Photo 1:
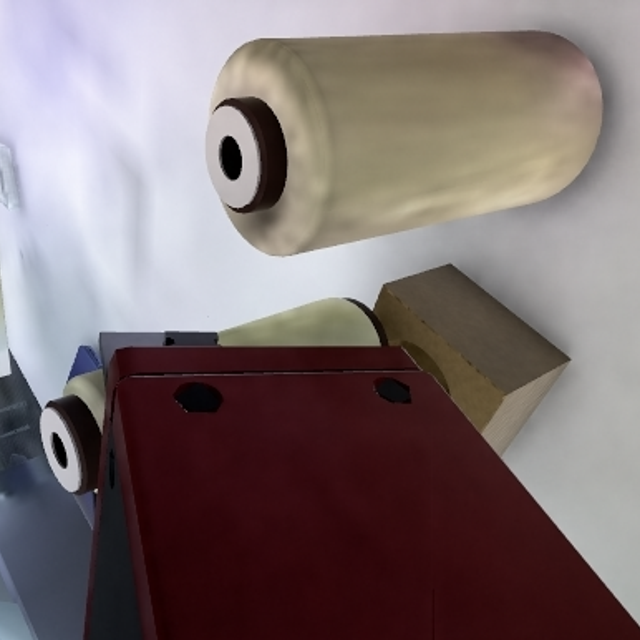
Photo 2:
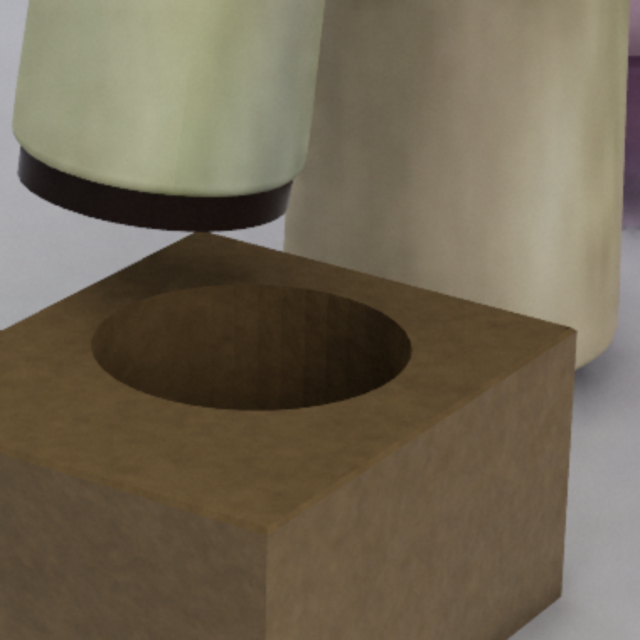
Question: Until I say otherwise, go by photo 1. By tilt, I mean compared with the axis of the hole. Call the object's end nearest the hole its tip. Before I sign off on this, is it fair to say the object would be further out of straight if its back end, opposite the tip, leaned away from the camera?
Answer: No
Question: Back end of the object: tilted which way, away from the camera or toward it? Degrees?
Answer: Toward the camera, 7.0°
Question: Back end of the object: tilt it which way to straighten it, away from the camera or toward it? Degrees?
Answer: Away from the camera, 7.0°
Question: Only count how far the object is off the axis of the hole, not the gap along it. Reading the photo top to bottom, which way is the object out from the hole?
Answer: Toward the top
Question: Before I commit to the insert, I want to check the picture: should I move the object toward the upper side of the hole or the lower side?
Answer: Move it toward the lower side in the picture.
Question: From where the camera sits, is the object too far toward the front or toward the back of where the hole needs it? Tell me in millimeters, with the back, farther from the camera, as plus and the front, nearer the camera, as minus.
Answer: +3.5 mm
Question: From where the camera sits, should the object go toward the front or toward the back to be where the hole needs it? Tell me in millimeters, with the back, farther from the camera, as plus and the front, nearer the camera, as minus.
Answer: -3.5 mm
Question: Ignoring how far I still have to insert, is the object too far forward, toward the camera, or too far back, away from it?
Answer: It's too far back.
